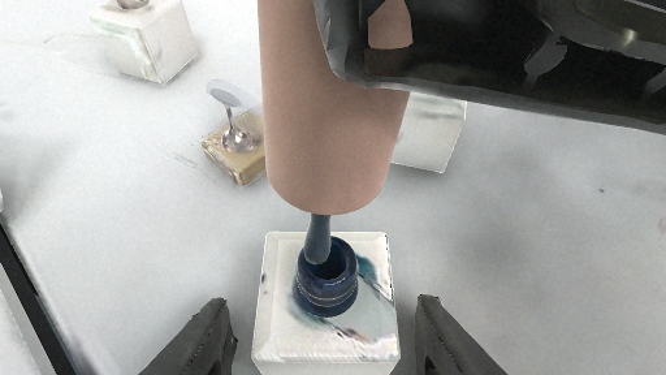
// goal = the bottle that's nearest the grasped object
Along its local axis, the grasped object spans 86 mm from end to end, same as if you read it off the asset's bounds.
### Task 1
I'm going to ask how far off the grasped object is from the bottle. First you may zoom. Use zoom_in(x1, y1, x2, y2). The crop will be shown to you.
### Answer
zoom_in(210, 140, 390, 320)
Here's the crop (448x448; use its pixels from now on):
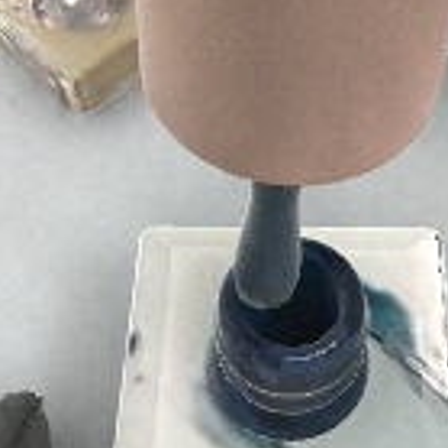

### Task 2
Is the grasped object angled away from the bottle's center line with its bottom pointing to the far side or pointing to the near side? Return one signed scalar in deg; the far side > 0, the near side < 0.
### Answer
-0.4
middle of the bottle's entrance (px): (291, 296)
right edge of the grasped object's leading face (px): (294, 289)
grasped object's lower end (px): (264, 288)
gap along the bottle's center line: 2.0 mm

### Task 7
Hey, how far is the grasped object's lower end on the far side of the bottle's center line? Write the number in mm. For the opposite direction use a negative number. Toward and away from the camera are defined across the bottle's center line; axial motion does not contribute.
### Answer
-0.4

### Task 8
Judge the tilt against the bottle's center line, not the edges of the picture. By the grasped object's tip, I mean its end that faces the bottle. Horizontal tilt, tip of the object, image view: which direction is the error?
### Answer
Left

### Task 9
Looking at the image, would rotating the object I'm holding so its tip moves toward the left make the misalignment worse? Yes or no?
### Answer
Yes
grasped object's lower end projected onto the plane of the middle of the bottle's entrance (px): (264, 300)
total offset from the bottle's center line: 2.1 mm
